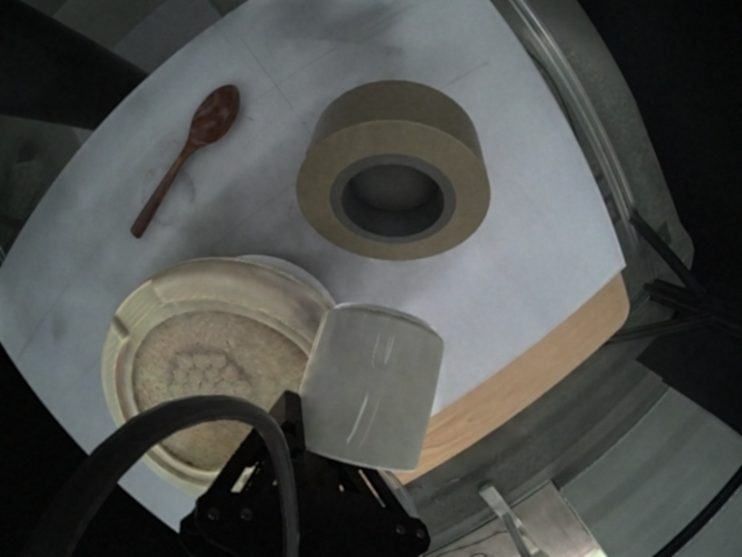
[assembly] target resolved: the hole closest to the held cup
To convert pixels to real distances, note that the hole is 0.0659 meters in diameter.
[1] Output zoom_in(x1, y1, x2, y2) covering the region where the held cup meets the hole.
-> zoom_in(130, 50, 570, 490)
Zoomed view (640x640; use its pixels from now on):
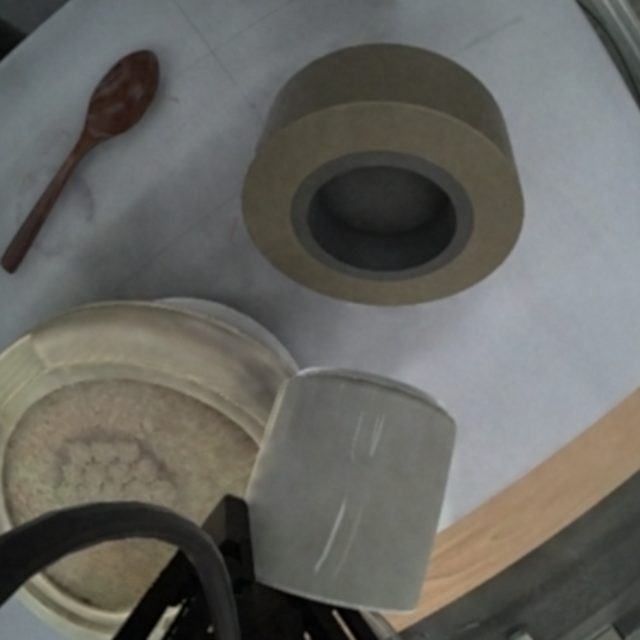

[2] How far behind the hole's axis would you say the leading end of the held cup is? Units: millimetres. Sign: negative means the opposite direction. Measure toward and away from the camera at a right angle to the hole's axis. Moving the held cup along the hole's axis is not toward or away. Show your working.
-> Leading end at (371, 398), hole at (381, 224)
Gap along the axis ≈ 83.2 mm
Pushed straight in, it lands at (381, 224)
Its miss has a component of 0.9 px away from the viewer
Scale that way ≈ 1.6 px/mm
Offset = 0.9 / 1.6 = 0.6 mm
Answer: +0.6

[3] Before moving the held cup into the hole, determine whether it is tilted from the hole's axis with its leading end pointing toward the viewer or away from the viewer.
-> Toward

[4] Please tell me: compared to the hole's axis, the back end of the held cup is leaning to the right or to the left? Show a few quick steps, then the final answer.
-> Leading end at (371, 398)
50 mm back along its center line: (334, 539)
If it were straight, that would be at (361, 541)
The difference has a component of 28.5 px to the left
At about 3.16 px/mm, that's 28.5 / 3.16 = 9.0 mm
Its back end leans asin(9.0 / 50) = 10° that way, so its leading end points to the right
Answer: Left

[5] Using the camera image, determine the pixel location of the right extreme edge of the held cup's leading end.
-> (449, 416)

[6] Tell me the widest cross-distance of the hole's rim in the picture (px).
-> 150 px

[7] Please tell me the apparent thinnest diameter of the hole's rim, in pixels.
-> 106 px

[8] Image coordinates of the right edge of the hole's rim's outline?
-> (456, 229)

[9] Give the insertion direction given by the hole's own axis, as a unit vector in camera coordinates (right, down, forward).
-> [0.08, -0.84, 0.54]

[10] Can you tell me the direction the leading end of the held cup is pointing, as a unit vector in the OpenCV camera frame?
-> [0.25, -0.89, 0.37]

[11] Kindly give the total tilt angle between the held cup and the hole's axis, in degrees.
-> 14°
